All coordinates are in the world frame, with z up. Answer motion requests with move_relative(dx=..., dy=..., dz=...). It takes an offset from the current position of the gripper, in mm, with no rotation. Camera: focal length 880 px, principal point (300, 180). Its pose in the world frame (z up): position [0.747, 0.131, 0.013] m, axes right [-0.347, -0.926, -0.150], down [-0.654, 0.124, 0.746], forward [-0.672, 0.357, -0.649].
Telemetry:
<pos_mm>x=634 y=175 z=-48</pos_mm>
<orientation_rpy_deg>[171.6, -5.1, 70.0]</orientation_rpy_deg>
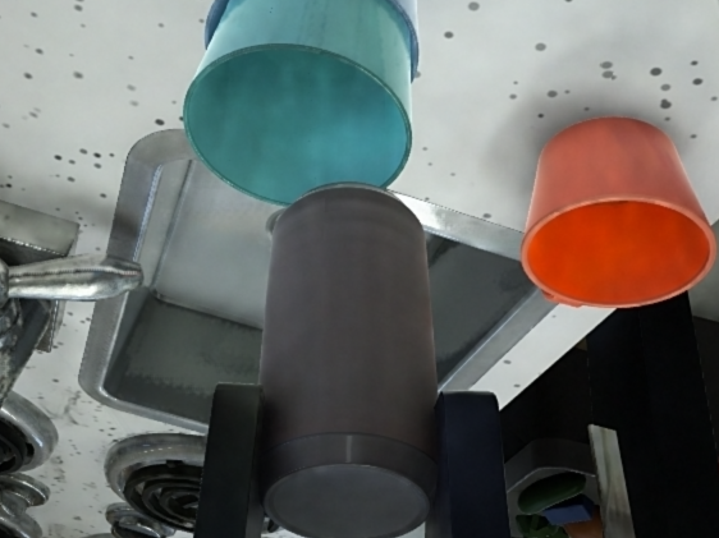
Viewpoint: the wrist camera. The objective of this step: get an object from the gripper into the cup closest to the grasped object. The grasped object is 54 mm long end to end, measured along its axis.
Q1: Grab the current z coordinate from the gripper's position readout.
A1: -48
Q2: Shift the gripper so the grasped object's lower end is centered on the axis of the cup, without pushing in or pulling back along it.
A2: move_relative(dx=2, dy=14, dz=0)
